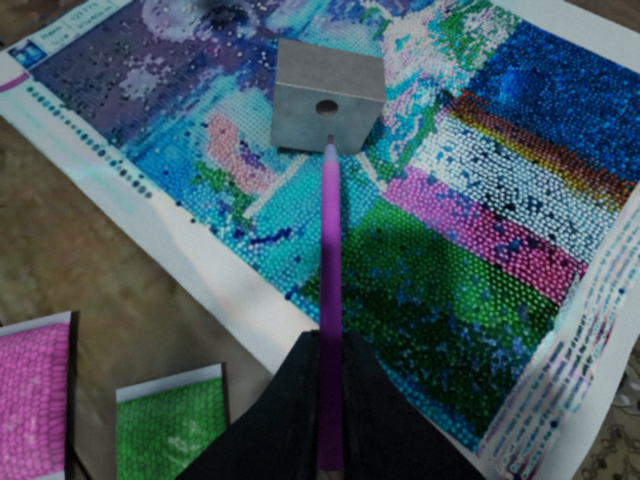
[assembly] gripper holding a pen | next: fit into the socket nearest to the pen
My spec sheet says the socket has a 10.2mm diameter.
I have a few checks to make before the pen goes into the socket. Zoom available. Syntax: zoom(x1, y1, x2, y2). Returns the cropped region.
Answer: zoom(280, 70, 410, 200)
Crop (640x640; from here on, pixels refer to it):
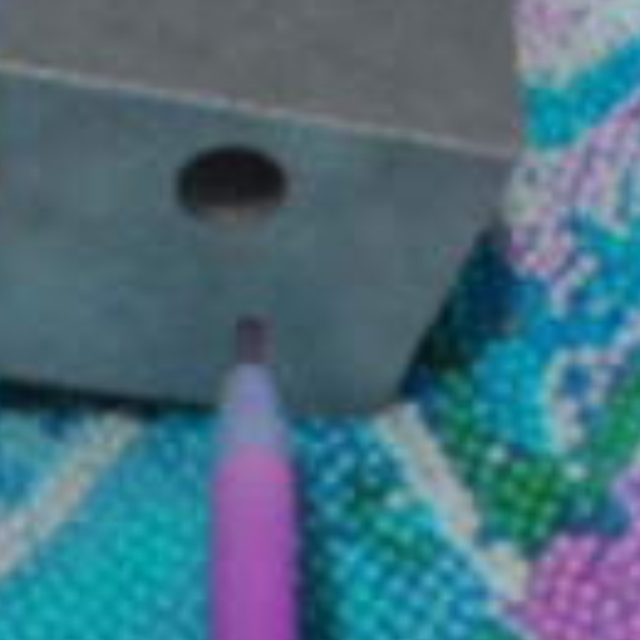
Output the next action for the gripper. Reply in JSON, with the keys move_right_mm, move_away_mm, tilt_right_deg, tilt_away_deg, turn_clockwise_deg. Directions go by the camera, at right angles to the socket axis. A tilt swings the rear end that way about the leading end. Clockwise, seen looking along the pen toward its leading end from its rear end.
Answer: {"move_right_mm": -1.6, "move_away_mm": 0.2, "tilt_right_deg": 0, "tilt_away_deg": 6, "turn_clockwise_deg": 0}
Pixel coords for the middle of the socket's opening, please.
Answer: (231, 189)
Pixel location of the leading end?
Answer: (249, 325)
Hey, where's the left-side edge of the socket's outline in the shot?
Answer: (175, 189)
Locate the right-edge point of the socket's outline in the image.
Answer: (287, 188)
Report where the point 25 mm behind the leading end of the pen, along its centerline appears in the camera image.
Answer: (248, 562)
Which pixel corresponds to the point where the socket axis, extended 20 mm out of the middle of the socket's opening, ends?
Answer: (230, 374)
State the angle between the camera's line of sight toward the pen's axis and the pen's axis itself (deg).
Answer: 46°
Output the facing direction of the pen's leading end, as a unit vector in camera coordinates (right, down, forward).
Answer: [0.02, -0.90, 0.43]
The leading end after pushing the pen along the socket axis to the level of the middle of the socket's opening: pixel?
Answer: (249, 187)
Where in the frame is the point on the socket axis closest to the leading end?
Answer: (230, 327)
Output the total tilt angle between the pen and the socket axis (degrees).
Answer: 6°
